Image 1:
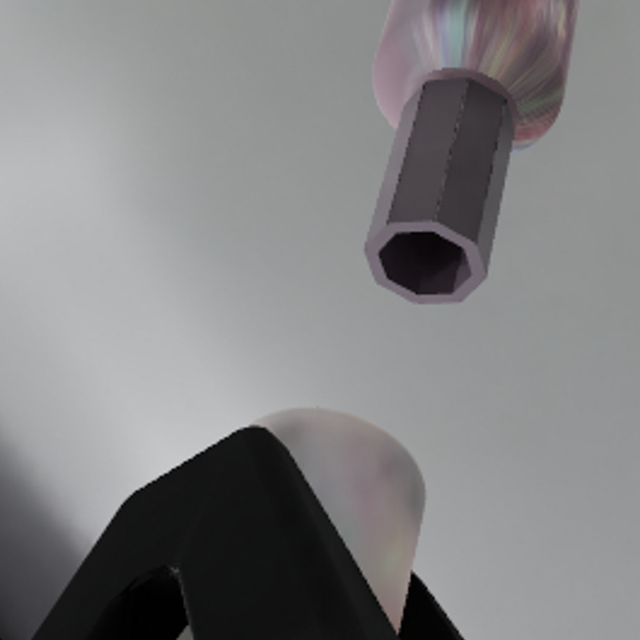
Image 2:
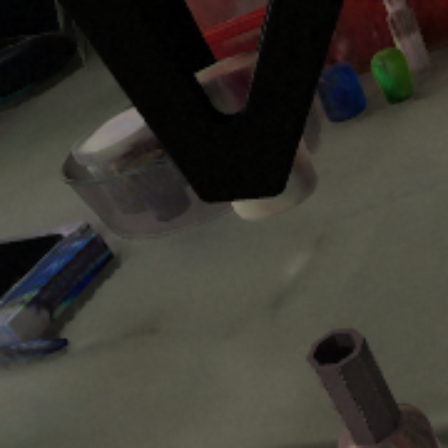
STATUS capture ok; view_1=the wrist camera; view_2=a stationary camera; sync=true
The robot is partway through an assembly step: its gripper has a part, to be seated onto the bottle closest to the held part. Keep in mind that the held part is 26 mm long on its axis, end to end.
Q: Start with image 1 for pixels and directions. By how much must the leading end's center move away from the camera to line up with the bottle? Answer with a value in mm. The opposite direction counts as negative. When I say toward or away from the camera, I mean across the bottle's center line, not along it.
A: 6.9
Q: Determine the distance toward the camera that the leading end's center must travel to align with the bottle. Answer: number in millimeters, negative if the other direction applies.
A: -6.9
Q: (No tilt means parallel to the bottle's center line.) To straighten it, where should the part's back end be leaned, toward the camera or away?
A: It should be leaned away from the camera.
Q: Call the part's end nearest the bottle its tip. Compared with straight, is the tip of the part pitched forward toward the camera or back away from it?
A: The tip is pitched back away from the camera.
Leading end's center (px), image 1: (330, 467)
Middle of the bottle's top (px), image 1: (424, 263)
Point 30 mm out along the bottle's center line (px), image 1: (367, 506)
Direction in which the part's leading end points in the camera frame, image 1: [0.23, -0.67, 0.71]
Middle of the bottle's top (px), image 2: (334, 348)
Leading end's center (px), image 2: (279, 199)
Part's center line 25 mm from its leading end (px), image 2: (223, 73)
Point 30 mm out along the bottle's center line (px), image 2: (272, 229)
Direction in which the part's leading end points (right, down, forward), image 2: [0.35, 0.81, 0.48]
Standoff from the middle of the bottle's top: 31.6 mm
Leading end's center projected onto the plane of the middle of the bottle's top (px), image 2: (341, 323)
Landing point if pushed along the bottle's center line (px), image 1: (398, 208)
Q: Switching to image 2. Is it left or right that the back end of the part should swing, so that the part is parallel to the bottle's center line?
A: Left
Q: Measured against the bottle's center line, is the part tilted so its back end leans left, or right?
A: Right
